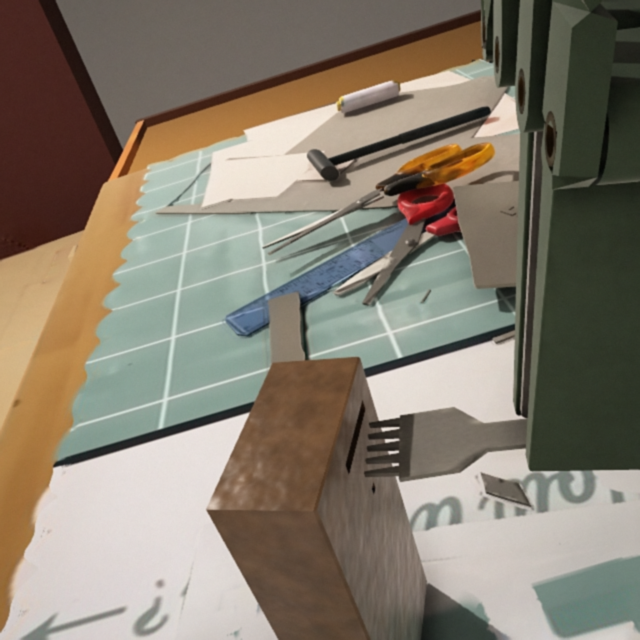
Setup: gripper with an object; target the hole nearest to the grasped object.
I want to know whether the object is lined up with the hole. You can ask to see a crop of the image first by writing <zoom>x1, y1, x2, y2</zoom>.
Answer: <zoom>290, 300, 610, 620</zoom>
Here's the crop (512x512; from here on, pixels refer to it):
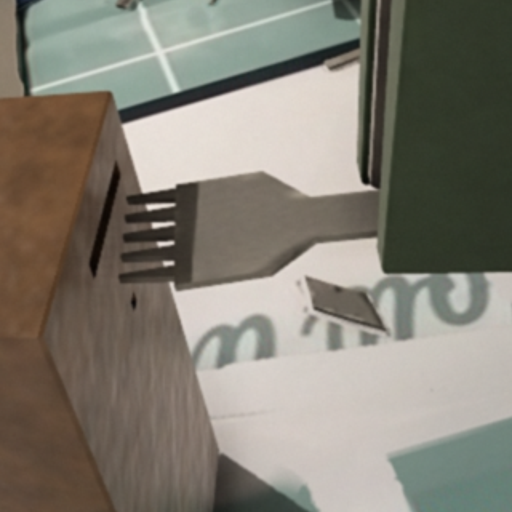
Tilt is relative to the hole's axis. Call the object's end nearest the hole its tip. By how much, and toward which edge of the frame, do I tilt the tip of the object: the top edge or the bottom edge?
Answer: 5° toward the top edge
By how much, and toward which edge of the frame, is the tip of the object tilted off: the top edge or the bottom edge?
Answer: 5° toward the bottom edge
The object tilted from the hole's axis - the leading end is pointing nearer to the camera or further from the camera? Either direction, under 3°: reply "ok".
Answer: Nearer
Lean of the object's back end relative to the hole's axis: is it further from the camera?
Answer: Yes
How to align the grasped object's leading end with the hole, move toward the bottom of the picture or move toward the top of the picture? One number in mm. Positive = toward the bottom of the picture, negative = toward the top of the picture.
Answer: -3.2
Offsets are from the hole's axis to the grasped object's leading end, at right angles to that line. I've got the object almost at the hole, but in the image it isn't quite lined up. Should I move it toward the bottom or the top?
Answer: top
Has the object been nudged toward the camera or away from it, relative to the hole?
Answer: Away from it
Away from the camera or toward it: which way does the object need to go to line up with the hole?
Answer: toward
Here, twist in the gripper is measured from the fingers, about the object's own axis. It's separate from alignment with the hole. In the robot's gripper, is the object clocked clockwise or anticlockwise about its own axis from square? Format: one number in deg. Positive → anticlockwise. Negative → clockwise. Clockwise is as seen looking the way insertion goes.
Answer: 3
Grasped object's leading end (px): (121, 238)
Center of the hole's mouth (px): (105, 216)
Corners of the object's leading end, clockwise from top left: (122, 196), (123, 201), (120, 284), (118, 278)
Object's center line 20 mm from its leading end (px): (259, 223)
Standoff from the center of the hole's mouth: 1.5 mm
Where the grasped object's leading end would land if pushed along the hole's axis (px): (111, 238)
